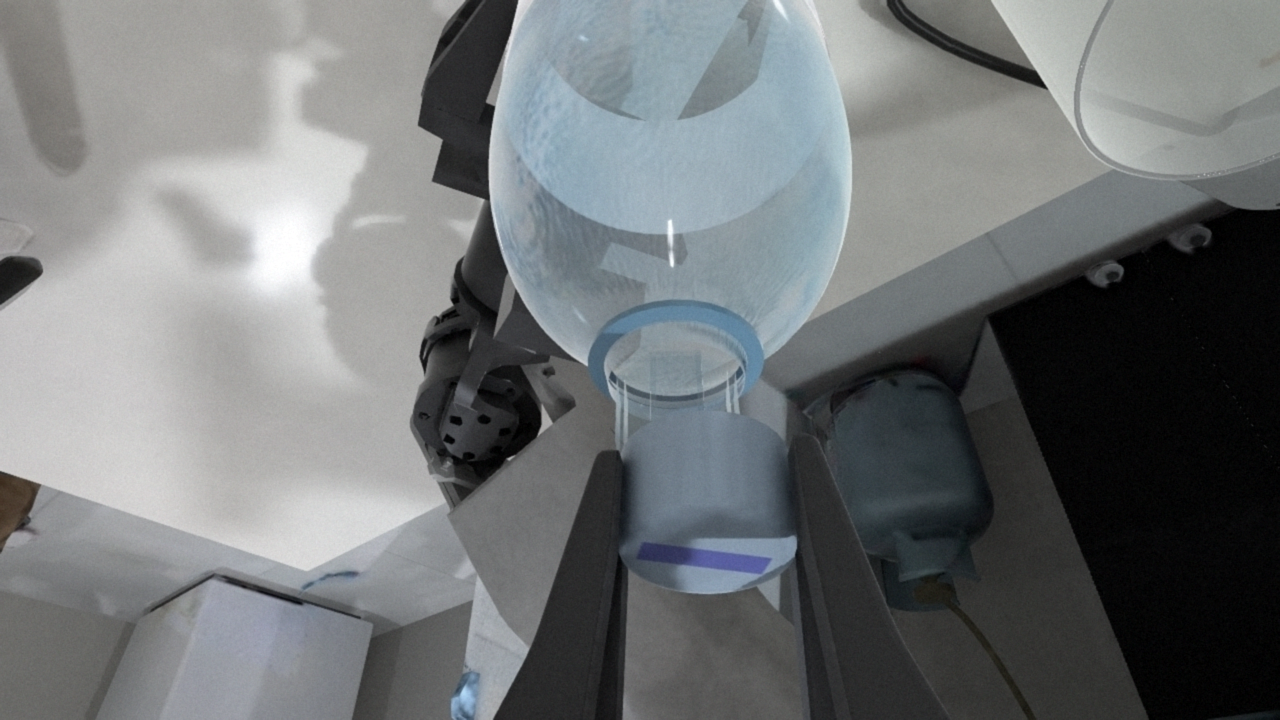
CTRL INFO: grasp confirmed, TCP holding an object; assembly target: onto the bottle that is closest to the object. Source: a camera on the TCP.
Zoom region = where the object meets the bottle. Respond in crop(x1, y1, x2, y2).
crop(480, 330, 810, 660)
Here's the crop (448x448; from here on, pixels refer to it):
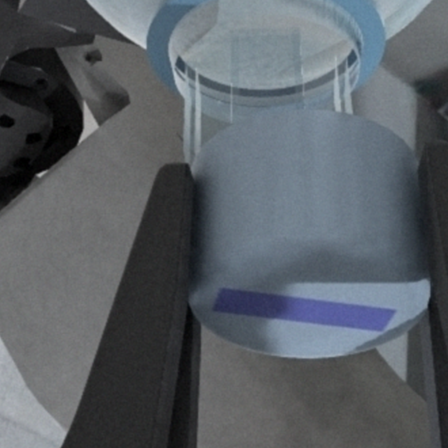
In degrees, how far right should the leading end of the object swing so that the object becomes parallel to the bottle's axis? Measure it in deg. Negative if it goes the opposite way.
-1
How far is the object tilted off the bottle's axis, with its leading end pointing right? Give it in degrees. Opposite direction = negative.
1
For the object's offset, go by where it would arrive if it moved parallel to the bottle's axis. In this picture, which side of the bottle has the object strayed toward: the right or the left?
It has strayed toward the right.
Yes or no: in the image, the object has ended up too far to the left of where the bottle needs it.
No
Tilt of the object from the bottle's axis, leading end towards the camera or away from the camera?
Away
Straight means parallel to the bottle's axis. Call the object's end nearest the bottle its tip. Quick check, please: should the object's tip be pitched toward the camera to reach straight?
Yes
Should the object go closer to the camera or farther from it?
Closer
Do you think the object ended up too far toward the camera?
No
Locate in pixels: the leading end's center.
x=304, y=180
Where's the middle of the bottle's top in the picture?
x=269, y=165
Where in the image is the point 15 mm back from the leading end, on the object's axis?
x=307, y=289
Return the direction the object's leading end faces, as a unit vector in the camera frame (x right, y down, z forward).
[0.03, -0.73, 0.68]
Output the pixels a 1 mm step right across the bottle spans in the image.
7.9
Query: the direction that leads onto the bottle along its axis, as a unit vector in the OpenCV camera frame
[0.00, -0.78, 0.63]
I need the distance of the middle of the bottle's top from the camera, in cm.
12.5 cm
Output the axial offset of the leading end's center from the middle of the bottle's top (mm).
2.0 mm
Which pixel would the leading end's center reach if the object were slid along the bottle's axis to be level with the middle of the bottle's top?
x=303, y=167
